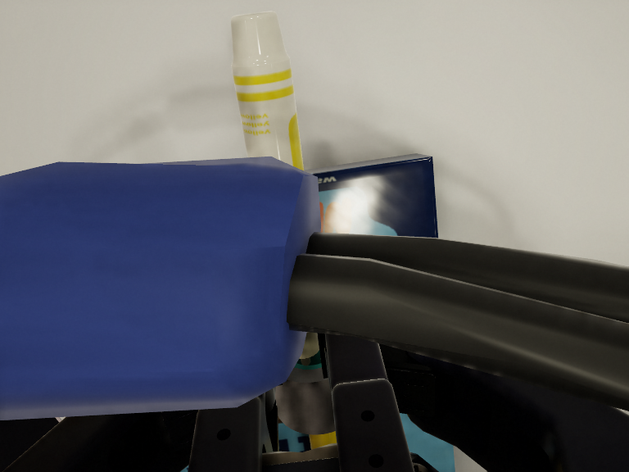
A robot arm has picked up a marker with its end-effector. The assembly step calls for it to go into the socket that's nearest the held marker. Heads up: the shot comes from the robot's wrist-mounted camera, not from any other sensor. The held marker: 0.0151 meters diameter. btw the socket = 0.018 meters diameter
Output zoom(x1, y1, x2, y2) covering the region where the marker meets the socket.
zoom(220, 280, 360, 420)
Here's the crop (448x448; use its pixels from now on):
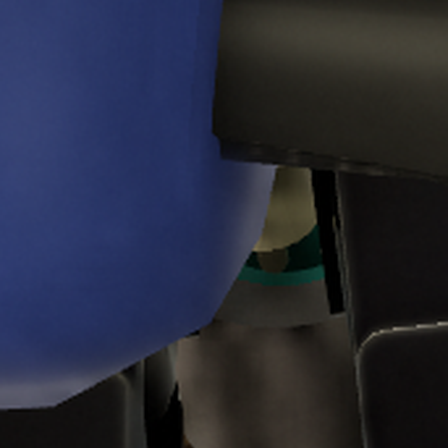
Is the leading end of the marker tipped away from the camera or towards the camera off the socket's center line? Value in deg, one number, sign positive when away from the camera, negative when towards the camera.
-1
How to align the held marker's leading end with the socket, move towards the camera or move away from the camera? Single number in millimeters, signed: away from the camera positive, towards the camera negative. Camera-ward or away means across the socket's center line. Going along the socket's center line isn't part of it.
8.3
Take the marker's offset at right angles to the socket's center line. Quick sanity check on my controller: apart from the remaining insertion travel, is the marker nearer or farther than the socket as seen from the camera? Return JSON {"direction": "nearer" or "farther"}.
{"direction": "nearer"}
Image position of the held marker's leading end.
(274, 269)
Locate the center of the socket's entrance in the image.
(292, 215)
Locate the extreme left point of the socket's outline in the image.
(213, 228)
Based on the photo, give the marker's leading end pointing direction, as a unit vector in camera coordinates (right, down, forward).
[0.11, 0.88, 0.45]
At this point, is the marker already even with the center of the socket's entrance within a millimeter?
yes
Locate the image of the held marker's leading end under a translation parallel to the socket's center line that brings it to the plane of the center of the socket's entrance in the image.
(275, 270)
